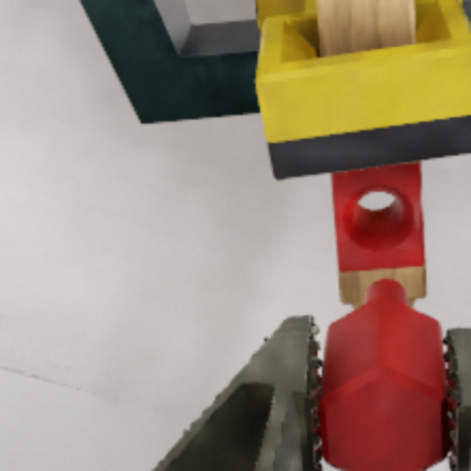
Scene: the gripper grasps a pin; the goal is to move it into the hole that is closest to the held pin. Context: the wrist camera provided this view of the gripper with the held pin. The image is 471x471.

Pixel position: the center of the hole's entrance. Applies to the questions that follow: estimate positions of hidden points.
(378, 218)
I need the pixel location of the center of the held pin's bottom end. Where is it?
(386, 285)
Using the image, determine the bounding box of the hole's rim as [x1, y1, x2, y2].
[346, 188, 411, 248]
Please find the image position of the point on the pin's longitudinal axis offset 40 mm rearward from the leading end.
(384, 416)
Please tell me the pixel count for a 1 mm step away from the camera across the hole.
5.2
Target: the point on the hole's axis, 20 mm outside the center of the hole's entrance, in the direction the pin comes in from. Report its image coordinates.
(384, 268)
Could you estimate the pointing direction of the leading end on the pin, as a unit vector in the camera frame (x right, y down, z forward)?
[-0.01, -0.41, 0.91]
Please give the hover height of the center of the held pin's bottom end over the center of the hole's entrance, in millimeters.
19.9 mm
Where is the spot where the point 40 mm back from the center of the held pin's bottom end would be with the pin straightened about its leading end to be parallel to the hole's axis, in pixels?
(402, 419)
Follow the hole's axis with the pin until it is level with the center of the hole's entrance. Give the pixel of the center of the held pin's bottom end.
(379, 234)
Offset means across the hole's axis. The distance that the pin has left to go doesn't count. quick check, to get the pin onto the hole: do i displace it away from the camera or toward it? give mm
toward the camera, 3.1 mm
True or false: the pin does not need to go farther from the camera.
True
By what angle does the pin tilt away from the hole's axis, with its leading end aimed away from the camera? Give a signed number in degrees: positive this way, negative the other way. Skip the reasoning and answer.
1.1
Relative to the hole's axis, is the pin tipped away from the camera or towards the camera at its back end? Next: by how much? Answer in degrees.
towards, 1.1 degrees
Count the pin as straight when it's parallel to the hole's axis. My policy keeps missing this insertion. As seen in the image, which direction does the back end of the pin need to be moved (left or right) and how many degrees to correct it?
Right, 3.4 degrees
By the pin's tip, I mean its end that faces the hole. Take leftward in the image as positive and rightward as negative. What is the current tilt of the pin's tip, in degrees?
-3.4°
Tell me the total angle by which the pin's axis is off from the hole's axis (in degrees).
3.6 degrees
